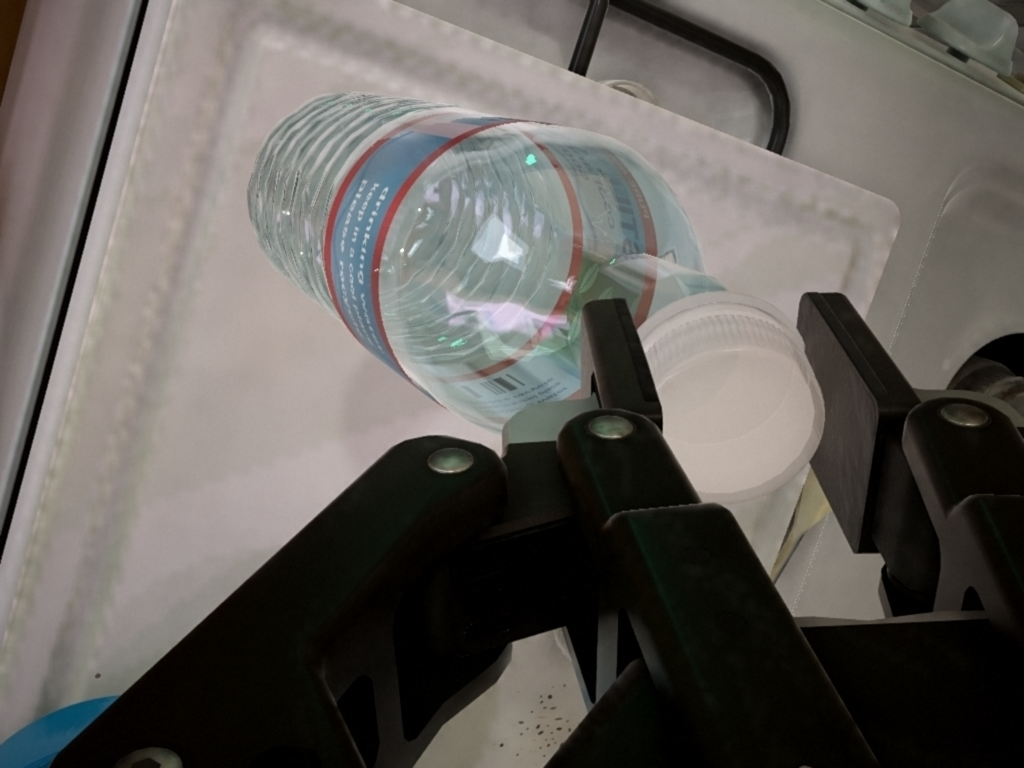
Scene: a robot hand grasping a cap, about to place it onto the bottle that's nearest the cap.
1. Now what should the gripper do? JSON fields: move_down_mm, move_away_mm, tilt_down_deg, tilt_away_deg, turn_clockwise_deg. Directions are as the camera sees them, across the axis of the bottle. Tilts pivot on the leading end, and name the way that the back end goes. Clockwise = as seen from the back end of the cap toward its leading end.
{"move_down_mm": -2.2, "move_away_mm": 3.8, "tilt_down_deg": -22, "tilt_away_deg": 15, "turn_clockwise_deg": 0}

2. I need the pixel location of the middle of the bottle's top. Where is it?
(679, 346)

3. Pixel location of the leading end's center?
(711, 376)

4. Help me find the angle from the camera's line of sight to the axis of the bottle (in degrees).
36

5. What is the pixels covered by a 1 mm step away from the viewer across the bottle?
5.0

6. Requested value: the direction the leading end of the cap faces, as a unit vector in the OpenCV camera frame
[-0.02, -0.51, 0.86]

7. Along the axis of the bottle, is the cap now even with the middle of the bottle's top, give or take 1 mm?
no

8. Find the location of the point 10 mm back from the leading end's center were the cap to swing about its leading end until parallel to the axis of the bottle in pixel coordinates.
(752, 395)

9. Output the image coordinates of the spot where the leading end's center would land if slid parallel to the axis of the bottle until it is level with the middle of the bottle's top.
(656, 351)

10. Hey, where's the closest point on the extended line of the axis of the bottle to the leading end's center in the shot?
(736, 371)
